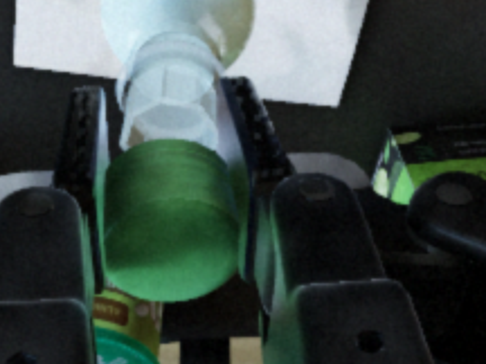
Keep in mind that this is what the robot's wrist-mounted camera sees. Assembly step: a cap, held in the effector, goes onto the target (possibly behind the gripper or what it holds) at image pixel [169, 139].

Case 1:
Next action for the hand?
Tilt the cap's rear end 5.5 degrees left, pivoting on its leading end. Move the cap 3.9 mm to the near side. Then guide it straight on.
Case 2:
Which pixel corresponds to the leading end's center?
(167, 193)
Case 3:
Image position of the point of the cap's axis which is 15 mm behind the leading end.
(171, 247)
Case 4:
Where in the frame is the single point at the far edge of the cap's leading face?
(163, 242)
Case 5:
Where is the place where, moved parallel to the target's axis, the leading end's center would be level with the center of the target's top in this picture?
(169, 155)
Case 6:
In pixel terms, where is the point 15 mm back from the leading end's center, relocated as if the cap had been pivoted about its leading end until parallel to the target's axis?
(163, 248)
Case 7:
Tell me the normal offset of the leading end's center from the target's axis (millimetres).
3.9 mm
